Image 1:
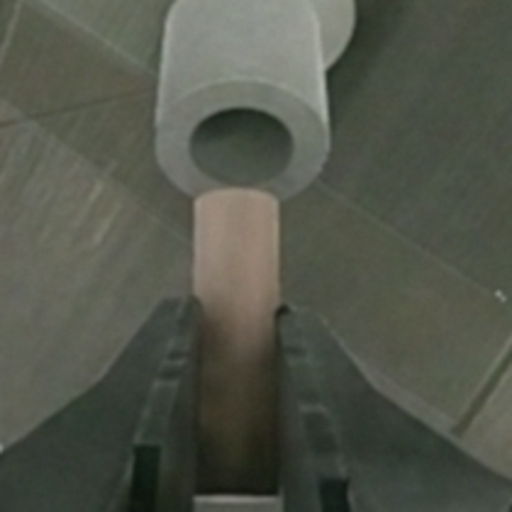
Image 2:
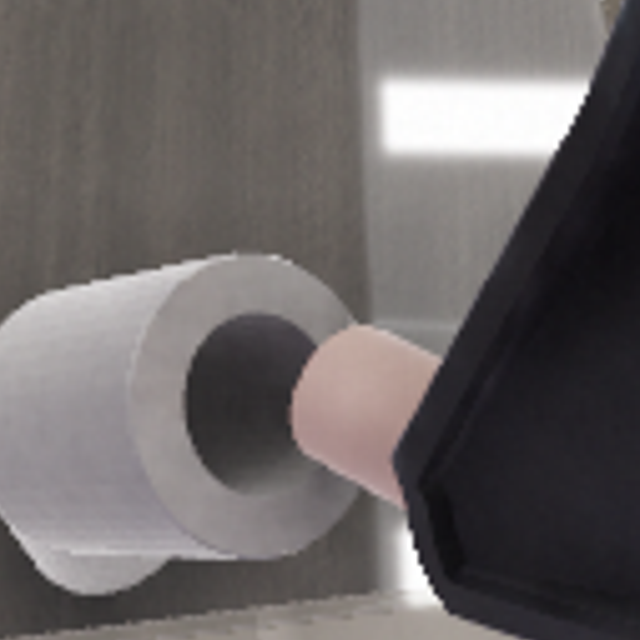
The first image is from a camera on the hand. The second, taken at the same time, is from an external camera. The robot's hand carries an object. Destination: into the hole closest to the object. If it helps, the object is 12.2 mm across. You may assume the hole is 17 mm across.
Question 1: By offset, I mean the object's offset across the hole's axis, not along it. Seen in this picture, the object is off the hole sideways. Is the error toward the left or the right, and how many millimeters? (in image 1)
Toward the left, 0.7 mm
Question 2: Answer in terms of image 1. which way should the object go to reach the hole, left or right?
right
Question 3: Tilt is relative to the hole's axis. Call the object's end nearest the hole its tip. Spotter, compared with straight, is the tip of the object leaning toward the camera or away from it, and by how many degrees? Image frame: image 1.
Toward the camera, 25°
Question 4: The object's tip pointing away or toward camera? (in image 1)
toward
